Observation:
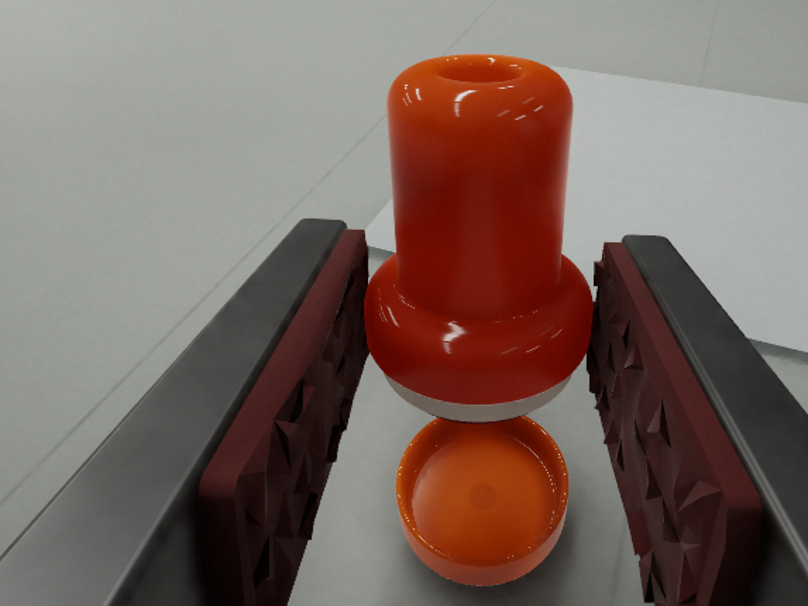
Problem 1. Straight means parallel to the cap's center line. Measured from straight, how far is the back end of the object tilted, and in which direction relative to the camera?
10°, away from the camera

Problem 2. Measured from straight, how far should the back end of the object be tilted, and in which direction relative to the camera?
10°, toward the camera
